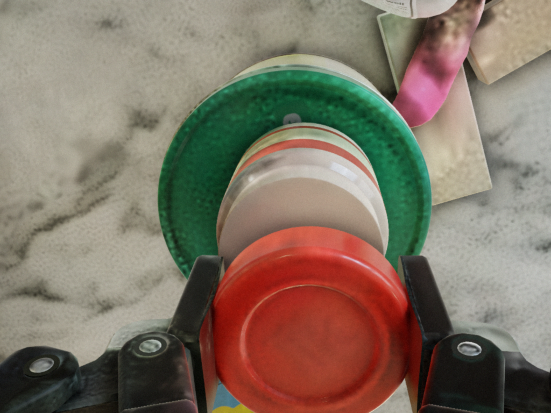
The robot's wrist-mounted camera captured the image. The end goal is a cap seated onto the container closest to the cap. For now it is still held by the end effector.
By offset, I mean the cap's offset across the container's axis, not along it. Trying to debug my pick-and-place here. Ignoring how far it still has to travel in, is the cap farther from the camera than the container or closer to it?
Farther
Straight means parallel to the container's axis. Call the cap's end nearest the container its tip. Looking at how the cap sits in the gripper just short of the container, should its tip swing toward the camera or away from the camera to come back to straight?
Its tip should swing 3° away from the camera.
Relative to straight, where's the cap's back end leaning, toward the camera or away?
It's leaning away from the camera.
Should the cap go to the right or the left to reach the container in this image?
The left
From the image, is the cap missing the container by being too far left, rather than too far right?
No
